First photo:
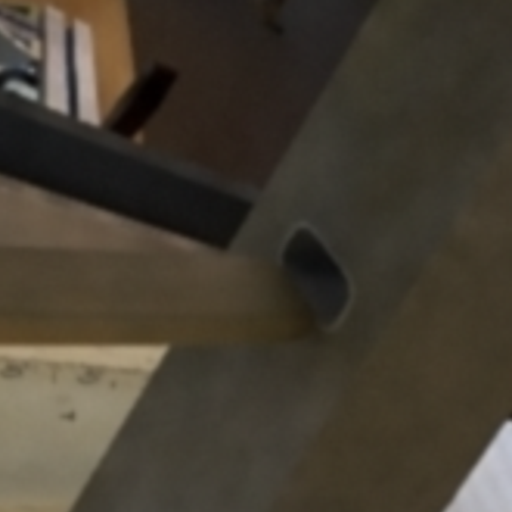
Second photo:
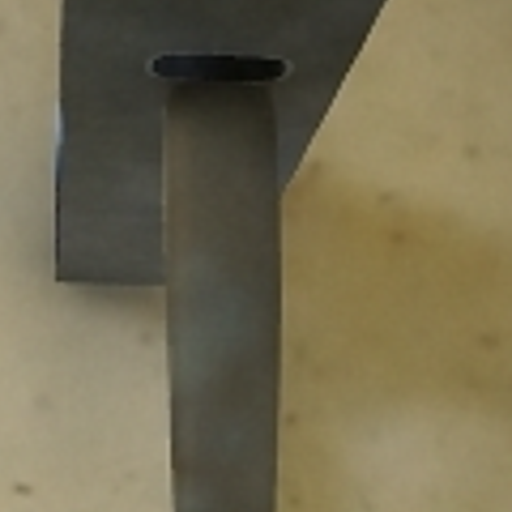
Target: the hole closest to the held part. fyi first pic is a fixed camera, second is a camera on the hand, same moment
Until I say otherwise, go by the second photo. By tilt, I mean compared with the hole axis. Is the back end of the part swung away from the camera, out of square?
Yes

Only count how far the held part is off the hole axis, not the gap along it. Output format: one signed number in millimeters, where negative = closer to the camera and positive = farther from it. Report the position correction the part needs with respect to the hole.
-4.0

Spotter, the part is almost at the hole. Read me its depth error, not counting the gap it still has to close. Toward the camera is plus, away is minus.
-4.0 mm

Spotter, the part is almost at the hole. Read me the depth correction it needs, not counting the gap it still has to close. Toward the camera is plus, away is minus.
+4.0 mm
